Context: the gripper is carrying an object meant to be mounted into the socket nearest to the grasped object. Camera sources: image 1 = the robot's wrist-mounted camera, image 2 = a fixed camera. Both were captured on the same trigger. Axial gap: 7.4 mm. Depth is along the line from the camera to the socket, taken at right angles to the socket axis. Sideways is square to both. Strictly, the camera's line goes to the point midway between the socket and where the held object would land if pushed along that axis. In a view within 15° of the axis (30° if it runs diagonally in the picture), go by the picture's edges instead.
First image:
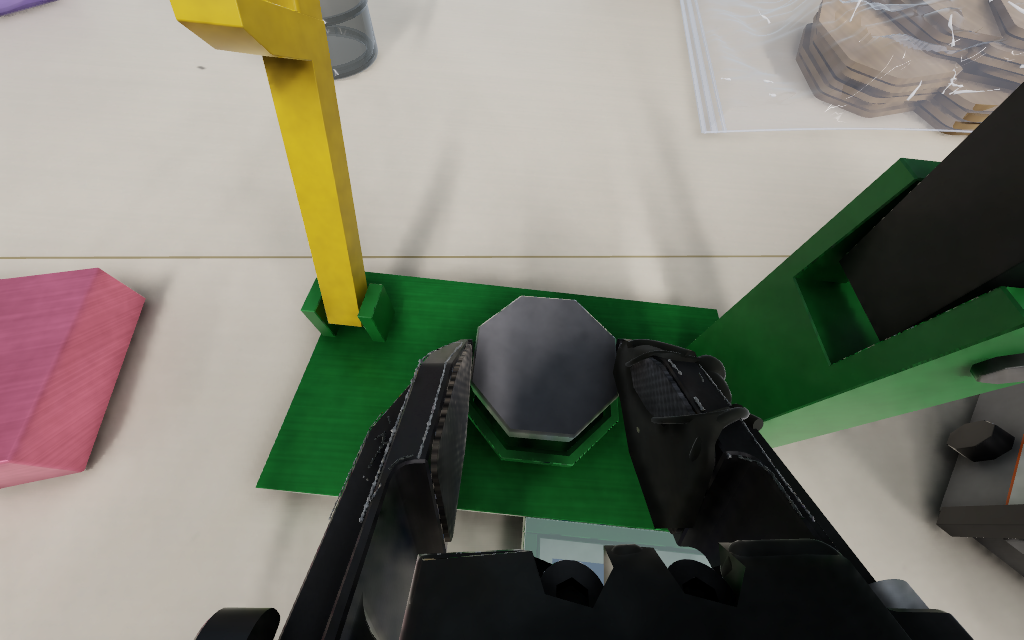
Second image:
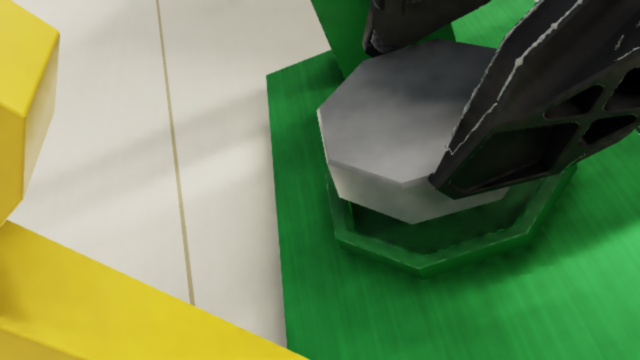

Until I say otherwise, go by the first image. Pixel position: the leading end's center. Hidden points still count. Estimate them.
(542, 370)
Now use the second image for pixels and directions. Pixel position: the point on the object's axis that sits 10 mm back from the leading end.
(422, 110)
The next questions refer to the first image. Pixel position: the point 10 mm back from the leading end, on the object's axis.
(544, 361)
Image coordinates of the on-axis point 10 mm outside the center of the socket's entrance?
(544, 369)
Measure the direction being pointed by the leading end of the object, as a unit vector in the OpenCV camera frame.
[-0.01, 0.43, 0.90]
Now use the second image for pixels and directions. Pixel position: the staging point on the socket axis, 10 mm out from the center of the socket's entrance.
(428, 133)
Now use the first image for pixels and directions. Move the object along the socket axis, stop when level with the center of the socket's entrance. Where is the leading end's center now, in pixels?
(539, 378)
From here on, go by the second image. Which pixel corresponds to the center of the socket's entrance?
(439, 165)
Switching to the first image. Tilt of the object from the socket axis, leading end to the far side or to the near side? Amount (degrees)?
5° to the far side
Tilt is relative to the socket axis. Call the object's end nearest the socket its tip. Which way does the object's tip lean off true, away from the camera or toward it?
Away
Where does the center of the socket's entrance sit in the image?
(540, 380)
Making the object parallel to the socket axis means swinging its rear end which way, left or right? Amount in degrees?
1° right
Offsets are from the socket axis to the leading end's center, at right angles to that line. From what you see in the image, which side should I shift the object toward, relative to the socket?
The right
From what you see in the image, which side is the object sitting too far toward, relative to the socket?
The left
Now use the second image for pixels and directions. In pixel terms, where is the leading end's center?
(430, 144)
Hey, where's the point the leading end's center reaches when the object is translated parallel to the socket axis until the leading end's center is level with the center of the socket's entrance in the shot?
(438, 167)
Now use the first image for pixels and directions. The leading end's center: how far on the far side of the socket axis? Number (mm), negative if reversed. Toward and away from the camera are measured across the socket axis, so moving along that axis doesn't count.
0.4
